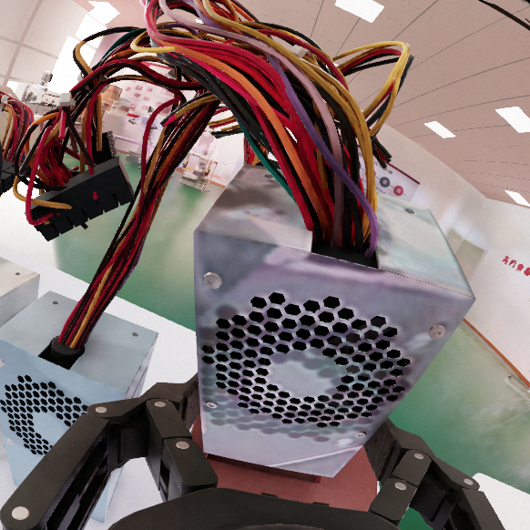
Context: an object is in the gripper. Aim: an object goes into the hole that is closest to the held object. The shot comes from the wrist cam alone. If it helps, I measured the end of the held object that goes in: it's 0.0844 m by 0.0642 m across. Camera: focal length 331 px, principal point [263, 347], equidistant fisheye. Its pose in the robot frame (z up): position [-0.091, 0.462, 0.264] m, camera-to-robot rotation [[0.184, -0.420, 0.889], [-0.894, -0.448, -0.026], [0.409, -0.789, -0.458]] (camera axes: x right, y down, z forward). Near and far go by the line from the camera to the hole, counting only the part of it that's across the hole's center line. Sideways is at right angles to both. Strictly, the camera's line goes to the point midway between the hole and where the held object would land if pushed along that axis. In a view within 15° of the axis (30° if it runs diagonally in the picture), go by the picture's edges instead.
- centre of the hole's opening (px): [271, 431]
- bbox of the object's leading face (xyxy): [203, 372, 337, 477]
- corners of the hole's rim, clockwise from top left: [226, 381], [329, 406], [320, 483], [204, 458]
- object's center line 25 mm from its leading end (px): [282, 404]
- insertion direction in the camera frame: [-0.15, 0.57, 0.81]
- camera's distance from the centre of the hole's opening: 24.9 cm
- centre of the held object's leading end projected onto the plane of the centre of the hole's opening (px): [269, 436]
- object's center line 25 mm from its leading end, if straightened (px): [284, 407]
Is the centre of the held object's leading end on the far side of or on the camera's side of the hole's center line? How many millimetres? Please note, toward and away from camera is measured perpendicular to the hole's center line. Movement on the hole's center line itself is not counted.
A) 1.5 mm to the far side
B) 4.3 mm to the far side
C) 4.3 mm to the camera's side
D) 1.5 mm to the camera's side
C
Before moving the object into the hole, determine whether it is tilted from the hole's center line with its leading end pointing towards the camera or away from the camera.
towards
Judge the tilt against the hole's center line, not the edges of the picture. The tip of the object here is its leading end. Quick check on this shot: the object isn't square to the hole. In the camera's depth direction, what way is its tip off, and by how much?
Toward the camera, 4°
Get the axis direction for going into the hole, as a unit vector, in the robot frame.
[0.45, -0.14, -0.88]
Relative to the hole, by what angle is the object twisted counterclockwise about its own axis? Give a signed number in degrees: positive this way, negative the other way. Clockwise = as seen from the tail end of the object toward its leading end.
0
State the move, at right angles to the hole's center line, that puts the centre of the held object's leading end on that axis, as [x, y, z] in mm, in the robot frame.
[3.9, 0.2, 2.0]
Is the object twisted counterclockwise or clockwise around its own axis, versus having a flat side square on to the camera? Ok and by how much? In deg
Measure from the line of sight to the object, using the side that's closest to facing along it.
8 degrees counterclockwise
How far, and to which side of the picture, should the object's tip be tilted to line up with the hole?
4° to the left
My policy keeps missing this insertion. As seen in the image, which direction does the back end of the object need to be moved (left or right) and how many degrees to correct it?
Right, 4 degrees
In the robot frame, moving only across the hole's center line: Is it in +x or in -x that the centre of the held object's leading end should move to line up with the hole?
+x
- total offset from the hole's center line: 4.4 mm
